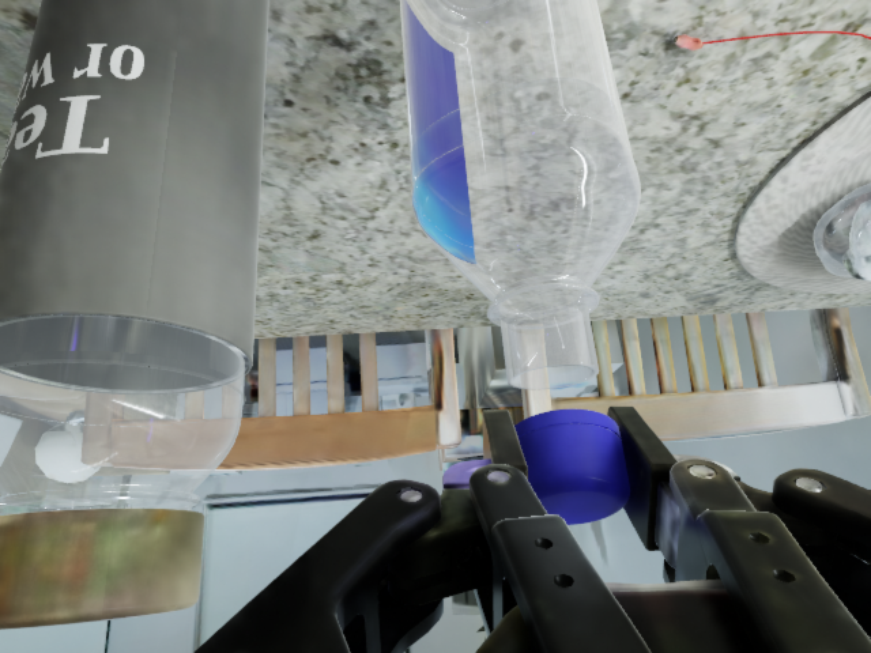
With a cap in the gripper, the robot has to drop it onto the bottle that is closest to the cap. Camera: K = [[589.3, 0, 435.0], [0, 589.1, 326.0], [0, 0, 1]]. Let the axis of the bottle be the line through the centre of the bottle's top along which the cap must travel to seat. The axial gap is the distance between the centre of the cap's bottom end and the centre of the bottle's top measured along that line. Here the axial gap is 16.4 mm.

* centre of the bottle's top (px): [552, 377]
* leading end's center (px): [561, 436]
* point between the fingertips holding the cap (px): [555, 441]
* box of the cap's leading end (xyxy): [505, 408, 618, 460]
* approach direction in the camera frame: [-0.07, -0.93, 0.36]
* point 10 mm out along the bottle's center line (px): [558, 412]
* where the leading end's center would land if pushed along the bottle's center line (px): [552, 377]
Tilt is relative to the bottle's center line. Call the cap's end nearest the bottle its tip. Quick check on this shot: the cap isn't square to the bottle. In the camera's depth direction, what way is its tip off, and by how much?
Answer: Away from the camera, 17°
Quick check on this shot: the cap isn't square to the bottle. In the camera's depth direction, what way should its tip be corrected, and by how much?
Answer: Toward the camera, 17°
